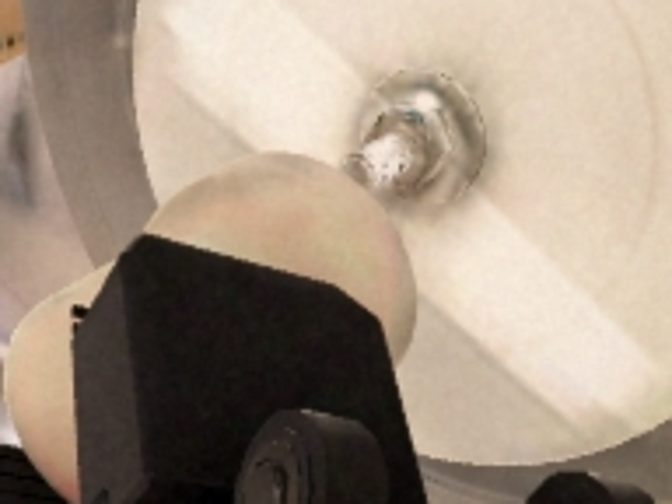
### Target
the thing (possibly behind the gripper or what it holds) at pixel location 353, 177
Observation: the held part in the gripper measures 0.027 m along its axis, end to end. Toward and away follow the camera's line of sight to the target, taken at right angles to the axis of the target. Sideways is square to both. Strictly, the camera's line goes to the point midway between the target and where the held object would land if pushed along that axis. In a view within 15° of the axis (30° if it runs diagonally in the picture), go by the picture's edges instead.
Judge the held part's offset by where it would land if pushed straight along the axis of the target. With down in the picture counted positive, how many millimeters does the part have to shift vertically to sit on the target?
-5.3 mm

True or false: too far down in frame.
True

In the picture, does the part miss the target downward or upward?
It misses downward in the picture.

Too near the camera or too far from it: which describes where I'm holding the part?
Too near the camera.
